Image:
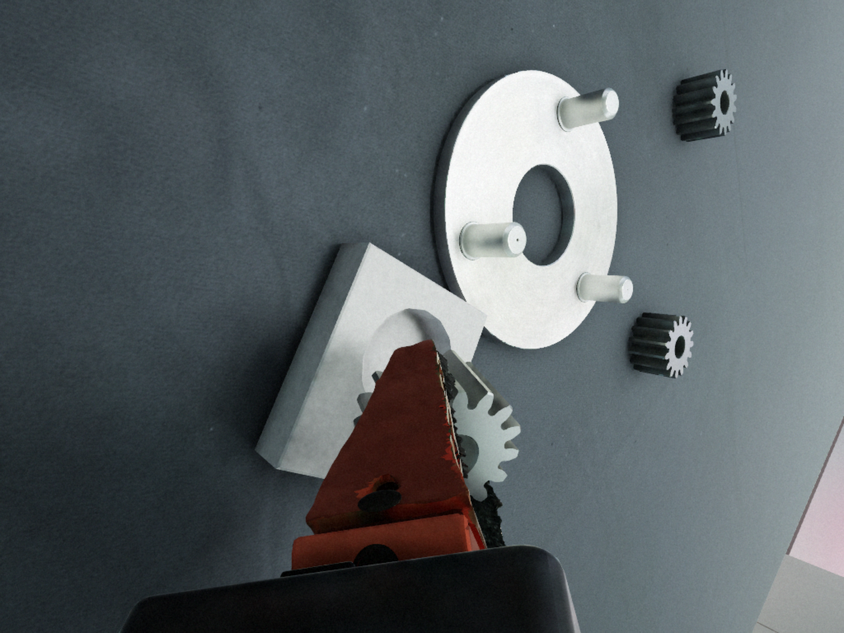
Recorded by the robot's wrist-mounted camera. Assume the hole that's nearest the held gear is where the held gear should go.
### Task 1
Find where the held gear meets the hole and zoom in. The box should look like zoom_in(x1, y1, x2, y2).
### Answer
zoom_in(170, 223, 580, 633)
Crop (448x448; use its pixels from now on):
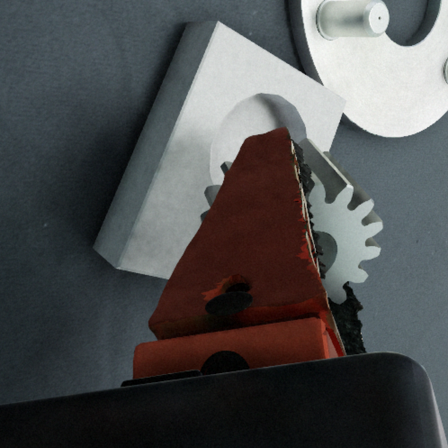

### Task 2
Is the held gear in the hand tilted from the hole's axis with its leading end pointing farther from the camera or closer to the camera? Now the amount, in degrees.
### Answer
Farther, 10 deg

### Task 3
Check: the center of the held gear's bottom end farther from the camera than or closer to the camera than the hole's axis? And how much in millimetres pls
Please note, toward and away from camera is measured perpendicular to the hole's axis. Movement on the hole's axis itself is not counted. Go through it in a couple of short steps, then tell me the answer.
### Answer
Leading end at (272, 201), hole at (262, 154)
Gap along the axis ≈ 30.1 mm
Pushed straight in, it lands at (216, 178)
Its miss has a component of 35.7 px closer to the camera
Scale that way ≈ 2.33 px/mm
Offset = 35.7 / 2.33 = 15.3 mm
So: Closer, 15.3 mm

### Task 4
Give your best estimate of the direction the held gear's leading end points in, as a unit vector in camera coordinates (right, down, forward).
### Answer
[-0.35, -0.39, 0.85]

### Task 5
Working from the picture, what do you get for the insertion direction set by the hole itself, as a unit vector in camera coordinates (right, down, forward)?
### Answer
[-0.63, -0.10, 0.77]
